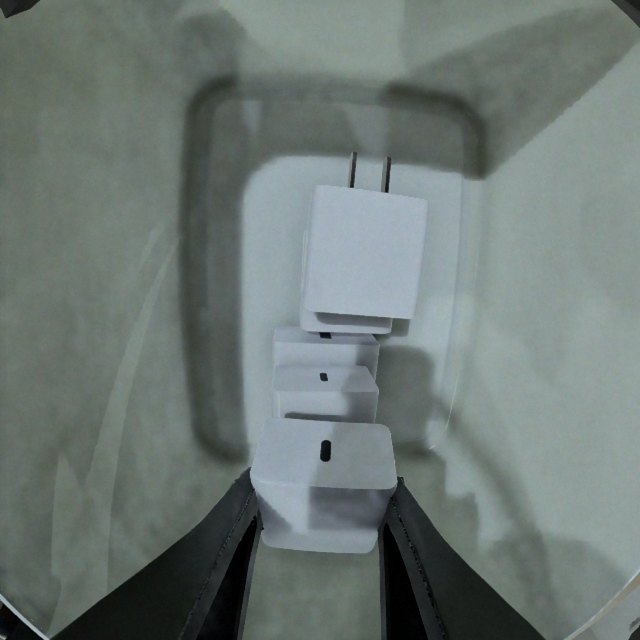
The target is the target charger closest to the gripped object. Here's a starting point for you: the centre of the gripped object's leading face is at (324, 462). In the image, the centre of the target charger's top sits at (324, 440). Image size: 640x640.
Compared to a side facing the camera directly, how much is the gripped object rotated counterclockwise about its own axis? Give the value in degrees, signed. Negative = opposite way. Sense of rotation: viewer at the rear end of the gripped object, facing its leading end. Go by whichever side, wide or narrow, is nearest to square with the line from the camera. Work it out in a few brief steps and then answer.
Across its leading end, its midline runs from (270, 457) to (377, 464)
Square to the camera, that would run from (271, 458) to (377, 464)
So it's rolled about 1° clockwise
So: -1
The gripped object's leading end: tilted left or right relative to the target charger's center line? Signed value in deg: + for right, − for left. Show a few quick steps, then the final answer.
Leading end at (324, 462)
20 mm back along its center line: (320, 509)
If it were straight, that would be at (329, 502)
The difference has a component of 9.9 px left
At about 3.27 px/mm, that's 9.9 / 3.27 = 3.0 mm
Its rear end leans asin(3.0 / 20) = 9° that way, so its leading end points right
So: 9
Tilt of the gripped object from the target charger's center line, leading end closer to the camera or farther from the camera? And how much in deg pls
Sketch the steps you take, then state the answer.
If it were straight, the gripped object would be seen about 39° from end-on
It's seen about 50° from end-on
Its rear end leans 50 - 39 = 11° farther from the camera, so its leading end points closer to the camera
So: 11 degrees closer
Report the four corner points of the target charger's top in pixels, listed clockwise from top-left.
(273, 391), (378, 391), (366, 478), (275, 480)
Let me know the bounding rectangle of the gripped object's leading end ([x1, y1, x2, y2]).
[267, 415, 387, 497]
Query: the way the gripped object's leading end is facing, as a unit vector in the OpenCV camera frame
[0.06, -0.42, 0.90]
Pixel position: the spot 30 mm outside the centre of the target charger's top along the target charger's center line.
(332, 494)
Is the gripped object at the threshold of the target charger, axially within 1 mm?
no
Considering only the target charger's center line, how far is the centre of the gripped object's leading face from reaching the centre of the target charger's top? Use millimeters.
13.1 mm
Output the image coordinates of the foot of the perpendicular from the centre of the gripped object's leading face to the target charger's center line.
(327, 461)
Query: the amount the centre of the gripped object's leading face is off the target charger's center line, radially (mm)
1.2
